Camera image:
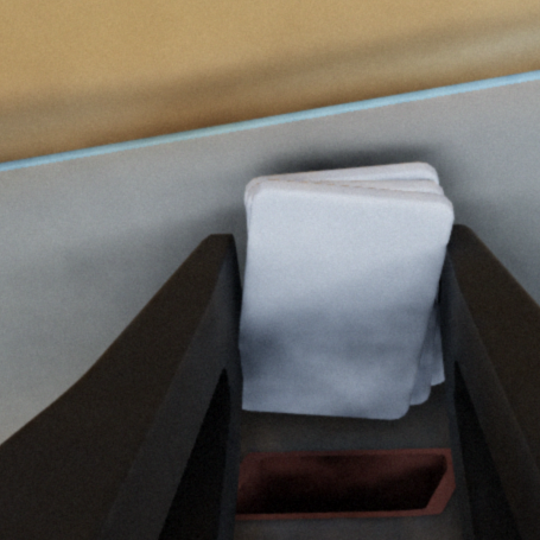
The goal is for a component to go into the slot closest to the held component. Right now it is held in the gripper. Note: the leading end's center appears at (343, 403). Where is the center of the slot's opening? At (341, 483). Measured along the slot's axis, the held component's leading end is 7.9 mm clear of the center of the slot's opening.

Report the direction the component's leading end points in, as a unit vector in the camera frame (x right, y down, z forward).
[-0.01, 0.85, 0.52]
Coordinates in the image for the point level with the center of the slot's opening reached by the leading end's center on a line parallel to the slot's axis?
(343, 440)
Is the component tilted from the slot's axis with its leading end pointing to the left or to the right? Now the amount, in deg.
0°
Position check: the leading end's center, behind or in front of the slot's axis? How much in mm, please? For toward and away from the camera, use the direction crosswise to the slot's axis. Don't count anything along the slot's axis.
6 mm behind
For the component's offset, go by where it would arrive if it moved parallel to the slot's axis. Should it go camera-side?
Yes.
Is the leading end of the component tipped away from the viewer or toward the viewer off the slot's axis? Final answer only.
Toward
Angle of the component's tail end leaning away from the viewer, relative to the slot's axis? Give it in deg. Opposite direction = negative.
+6
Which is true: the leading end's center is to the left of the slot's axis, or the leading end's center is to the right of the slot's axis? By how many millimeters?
0 mm
